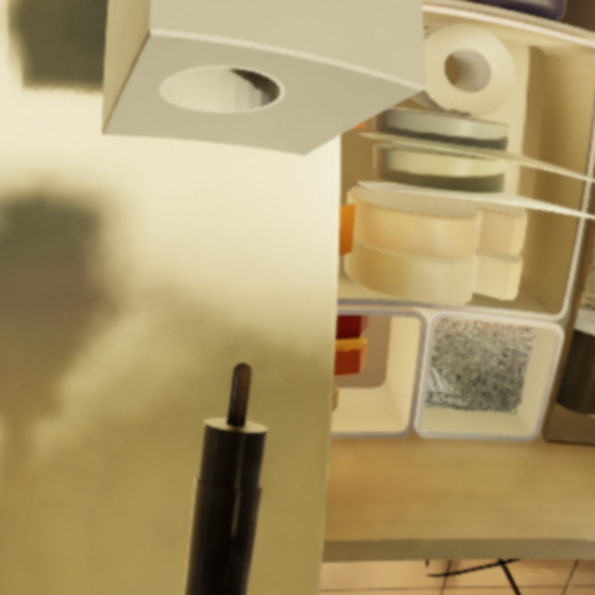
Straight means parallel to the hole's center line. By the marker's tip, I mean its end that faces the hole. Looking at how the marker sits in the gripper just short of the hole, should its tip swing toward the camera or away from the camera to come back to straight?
Its tip should swing 6° away from the camera.
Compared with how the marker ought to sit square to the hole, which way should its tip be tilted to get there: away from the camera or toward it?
Away from the camera
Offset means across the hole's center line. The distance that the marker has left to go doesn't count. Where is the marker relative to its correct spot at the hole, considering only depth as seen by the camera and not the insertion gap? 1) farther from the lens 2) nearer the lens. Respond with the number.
2
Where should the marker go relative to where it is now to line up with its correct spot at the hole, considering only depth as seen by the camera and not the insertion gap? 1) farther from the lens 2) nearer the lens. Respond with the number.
1
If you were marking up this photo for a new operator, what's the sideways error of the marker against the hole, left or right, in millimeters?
Right, 2.6 mm
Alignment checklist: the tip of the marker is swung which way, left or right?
right
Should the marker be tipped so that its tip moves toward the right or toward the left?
Its tip should move toward the left.
